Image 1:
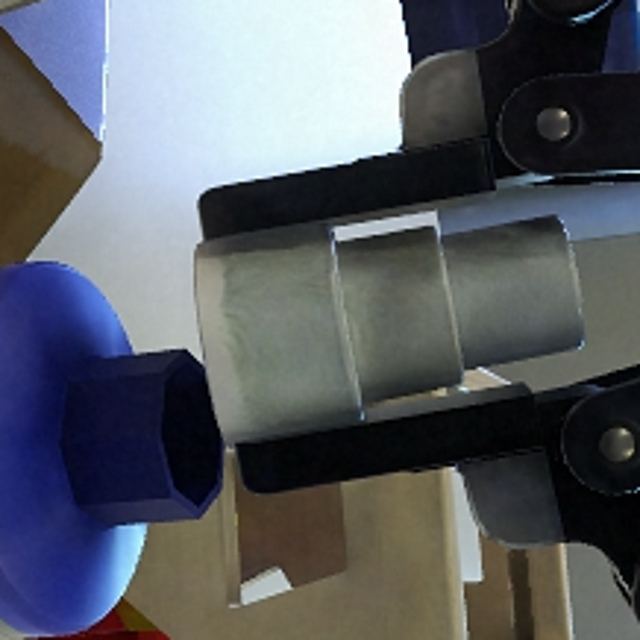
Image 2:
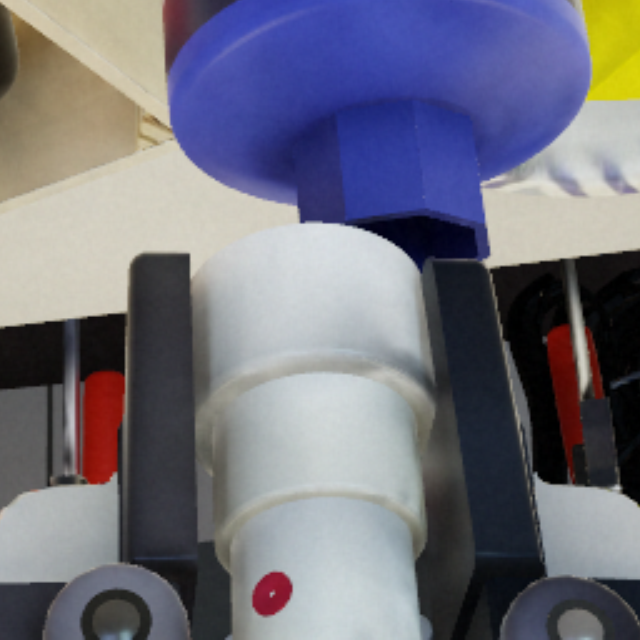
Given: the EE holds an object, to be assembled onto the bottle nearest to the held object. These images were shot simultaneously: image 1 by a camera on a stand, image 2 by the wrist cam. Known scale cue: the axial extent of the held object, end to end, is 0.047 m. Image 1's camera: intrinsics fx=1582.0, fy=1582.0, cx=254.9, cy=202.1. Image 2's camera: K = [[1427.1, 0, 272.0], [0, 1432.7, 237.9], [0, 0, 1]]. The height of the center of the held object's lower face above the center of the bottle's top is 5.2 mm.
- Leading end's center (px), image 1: (214, 346)
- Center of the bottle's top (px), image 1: (193, 433)
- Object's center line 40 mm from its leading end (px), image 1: (519, 294)
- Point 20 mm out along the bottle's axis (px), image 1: (336, 419)
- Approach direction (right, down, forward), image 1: [-0.93, 0.14, 0.35]
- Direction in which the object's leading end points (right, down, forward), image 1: [-0.98, 0.17, 0.08]
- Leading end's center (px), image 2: (304, 304)
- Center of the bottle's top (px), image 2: (398, 254)
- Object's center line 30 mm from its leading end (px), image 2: (323, 539)
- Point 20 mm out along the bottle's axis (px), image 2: (417, 421)
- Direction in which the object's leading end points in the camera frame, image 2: [-0.05, -0.74, 0.68]
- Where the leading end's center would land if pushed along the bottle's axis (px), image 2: (301, 262)
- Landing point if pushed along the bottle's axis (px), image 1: (177, 351)
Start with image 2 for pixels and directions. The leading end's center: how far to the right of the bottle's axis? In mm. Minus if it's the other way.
-11.1
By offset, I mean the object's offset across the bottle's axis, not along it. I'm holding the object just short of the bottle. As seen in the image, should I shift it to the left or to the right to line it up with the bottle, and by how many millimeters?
To the right, 11.1 mm
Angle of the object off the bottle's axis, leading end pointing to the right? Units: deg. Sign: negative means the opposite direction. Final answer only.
-0.6
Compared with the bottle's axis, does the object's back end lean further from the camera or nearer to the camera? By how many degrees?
Nearer, 16.0°
